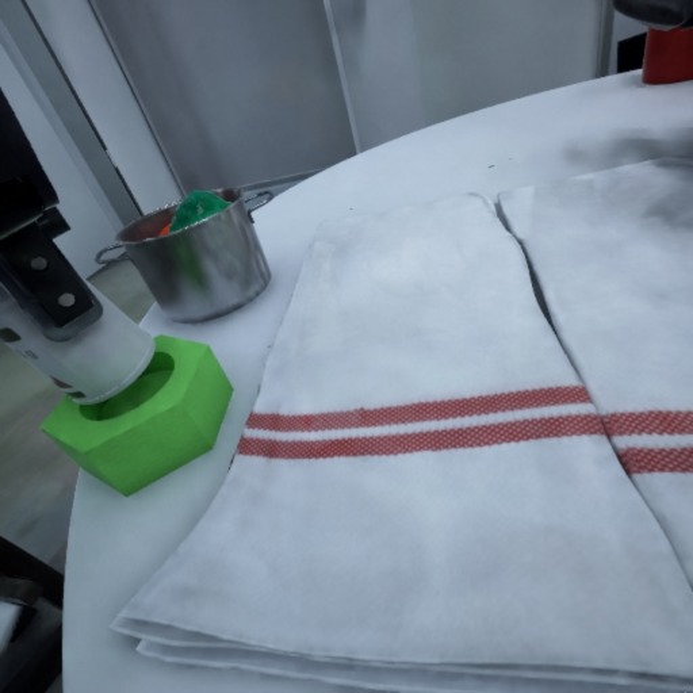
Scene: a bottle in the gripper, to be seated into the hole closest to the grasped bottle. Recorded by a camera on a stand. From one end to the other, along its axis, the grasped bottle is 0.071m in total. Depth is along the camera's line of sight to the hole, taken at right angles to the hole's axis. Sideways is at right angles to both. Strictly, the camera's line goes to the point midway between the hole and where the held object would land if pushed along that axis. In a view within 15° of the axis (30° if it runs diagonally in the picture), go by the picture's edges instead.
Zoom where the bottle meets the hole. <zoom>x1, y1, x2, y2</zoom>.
<zoom>40, 300, 220, 480</zoom>
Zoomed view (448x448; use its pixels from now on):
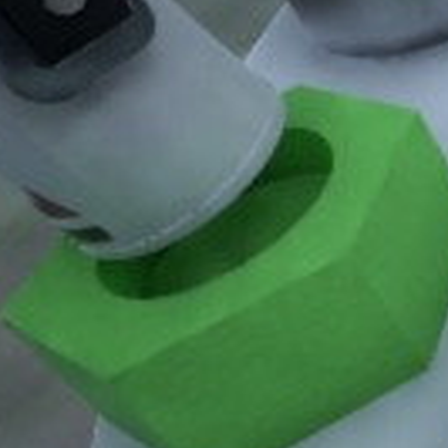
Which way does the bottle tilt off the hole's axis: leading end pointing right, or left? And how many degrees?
8 degrees right
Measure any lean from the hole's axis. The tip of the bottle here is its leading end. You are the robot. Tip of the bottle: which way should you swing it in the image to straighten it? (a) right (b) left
b
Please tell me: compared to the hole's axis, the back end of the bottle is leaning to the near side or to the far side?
near side
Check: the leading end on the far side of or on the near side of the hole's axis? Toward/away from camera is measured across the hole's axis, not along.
far side
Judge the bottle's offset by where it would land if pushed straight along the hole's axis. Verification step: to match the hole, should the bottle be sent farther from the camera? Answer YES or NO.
NO
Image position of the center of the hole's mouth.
(217, 205)
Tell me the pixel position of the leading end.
(183, 164)
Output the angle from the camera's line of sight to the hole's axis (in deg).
63
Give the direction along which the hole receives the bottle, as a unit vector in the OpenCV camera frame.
[0.24, 0.78, 0.58]
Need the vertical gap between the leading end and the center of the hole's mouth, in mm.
6
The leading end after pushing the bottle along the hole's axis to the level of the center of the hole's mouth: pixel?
(202, 189)
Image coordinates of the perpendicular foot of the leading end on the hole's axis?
(198, 180)
